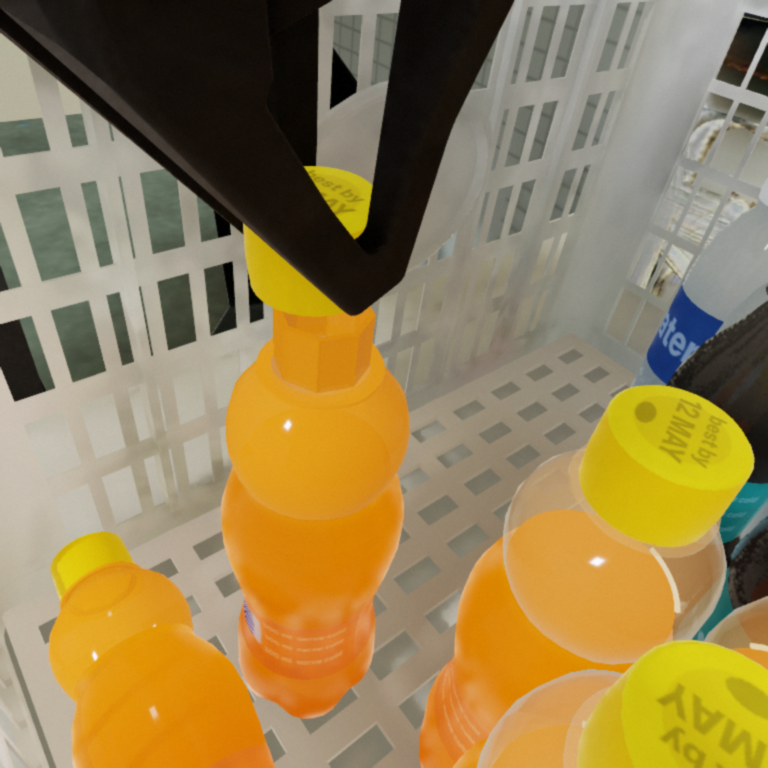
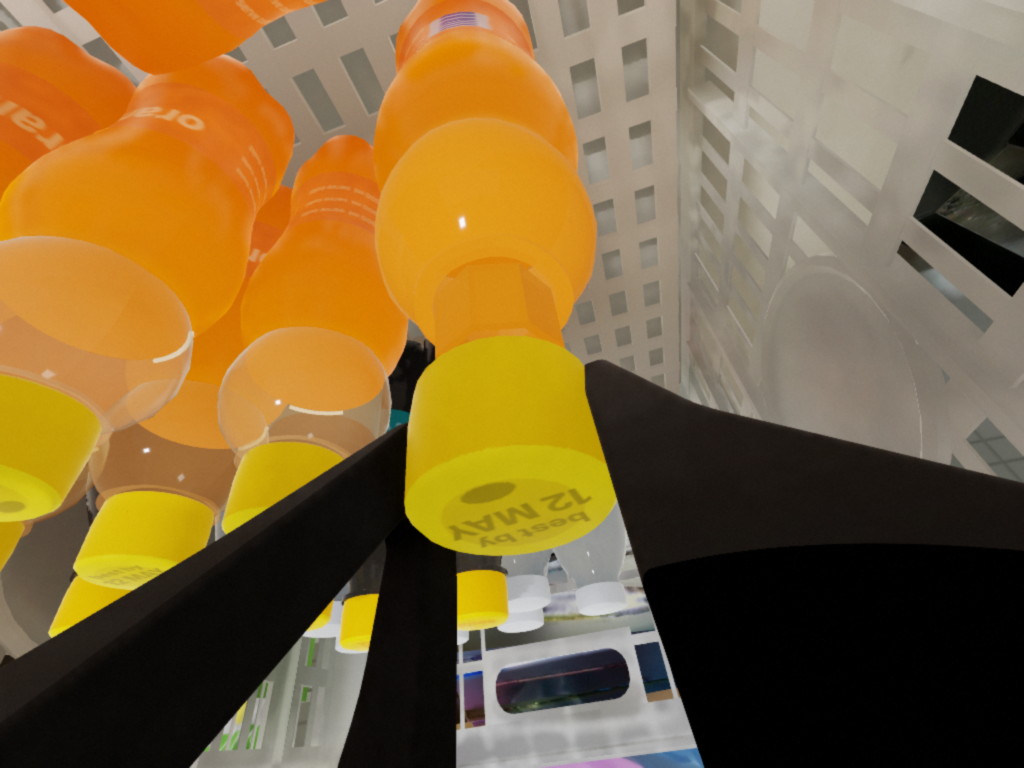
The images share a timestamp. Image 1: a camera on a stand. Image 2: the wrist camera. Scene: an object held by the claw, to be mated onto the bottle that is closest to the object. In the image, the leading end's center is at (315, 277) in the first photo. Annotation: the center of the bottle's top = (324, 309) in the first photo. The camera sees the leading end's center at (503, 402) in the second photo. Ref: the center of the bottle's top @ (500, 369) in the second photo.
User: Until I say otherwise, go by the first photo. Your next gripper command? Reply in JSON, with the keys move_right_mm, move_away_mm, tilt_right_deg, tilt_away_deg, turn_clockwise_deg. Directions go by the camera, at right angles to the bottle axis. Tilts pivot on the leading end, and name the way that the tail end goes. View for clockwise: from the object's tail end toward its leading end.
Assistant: {"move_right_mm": 2.4, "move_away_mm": 1.0, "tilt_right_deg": 3, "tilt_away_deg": 2, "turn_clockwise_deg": 0}
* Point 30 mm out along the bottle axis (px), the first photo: (331, 182)
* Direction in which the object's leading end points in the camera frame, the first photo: [-0.06, 0.72, 0.69]
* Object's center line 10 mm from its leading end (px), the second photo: (509, 456)
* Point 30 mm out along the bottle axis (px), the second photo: (520, 541)
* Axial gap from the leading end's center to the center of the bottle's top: 9.1 mm
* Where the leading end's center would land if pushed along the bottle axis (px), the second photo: (499, 359)
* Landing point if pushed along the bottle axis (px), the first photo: (313, 311)

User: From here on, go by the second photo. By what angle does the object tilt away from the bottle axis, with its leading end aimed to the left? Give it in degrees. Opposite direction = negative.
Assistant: -1

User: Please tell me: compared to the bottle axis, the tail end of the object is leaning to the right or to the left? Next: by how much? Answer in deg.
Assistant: 1° left
